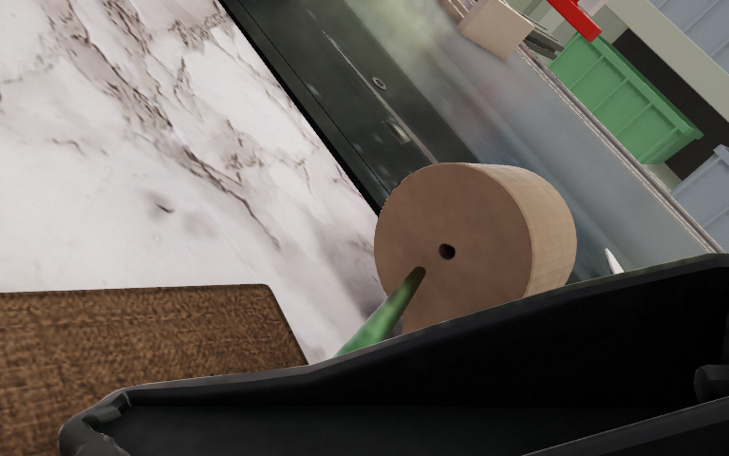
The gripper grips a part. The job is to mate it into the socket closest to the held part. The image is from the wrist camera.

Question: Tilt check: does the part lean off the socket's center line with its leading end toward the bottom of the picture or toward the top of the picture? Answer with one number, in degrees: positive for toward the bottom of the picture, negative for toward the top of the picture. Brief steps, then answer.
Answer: Leading end at (421, 269)
30 mm back along its center line: (386, 320)
If it were straight, that would be at (347, 287)
The difference has a component of 40.0 px toward the bottom of the picture
At about 5.13 px/mm, that's 40.0 / 5.13 = 7.8 mm
Its tail end leans asin(7.8 / 30) = 15° that way, so its leading end points toward the top of the picture
So: -15

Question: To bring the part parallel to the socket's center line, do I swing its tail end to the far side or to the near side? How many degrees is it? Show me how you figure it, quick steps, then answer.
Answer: Leading end at (421, 269)
30 mm back along its center line: (386, 320)
If it were straight, that would be at (347, 287)
The difference has a component of 26.1 px to the near side
At about 4.13 px/mm, that's 26.1 / 4.13 = 6.3 mm
Its tail end leans asin(6.3 / 30) = 12° that way, so its leading end points to the far side
So: 12° to the far side

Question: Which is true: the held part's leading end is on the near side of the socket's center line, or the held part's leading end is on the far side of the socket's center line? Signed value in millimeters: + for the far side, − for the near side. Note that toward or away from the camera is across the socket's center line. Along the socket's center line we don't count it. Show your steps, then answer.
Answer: Leading end at (421, 269), socket at (446, 251)
Gap along the axis ≈ 15.3 mm
Pushed straight in, it lands at (450, 262)
Its miss has a component of 0.8 px to the near side
Scale that way ≈ 3.44 px/mm
Offset = 0.8 / 3.44 = 0.2 mm
So: -0.2
